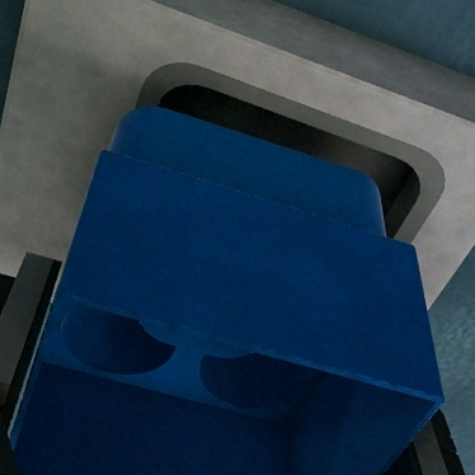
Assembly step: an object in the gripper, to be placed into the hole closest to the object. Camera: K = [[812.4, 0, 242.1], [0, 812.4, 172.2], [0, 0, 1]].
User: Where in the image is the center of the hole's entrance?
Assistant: (255, 224)
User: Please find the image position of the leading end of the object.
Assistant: (217, 238)
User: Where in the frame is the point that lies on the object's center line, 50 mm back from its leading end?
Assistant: (199, 424)
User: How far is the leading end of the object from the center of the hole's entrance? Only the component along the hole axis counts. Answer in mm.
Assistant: 6.4 mm
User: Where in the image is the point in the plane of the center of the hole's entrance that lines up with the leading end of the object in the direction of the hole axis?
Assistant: (222, 220)
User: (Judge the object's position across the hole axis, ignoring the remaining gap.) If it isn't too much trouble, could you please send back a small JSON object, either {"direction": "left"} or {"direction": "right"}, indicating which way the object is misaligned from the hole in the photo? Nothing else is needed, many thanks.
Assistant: {"direction": "left"}
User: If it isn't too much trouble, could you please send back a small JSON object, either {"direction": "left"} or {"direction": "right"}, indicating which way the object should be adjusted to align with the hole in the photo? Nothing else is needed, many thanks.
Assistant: {"direction": "right"}
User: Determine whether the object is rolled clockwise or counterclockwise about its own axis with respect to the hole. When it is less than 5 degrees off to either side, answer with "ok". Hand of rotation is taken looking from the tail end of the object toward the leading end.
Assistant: ok
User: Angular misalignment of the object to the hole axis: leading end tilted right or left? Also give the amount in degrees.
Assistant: left, 5 degrees
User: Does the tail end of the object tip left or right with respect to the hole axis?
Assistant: right
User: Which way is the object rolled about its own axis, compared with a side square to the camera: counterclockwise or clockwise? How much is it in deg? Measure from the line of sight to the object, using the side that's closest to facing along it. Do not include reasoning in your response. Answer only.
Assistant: clockwise, 15 degrees
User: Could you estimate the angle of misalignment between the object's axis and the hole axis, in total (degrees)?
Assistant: 5 degrees
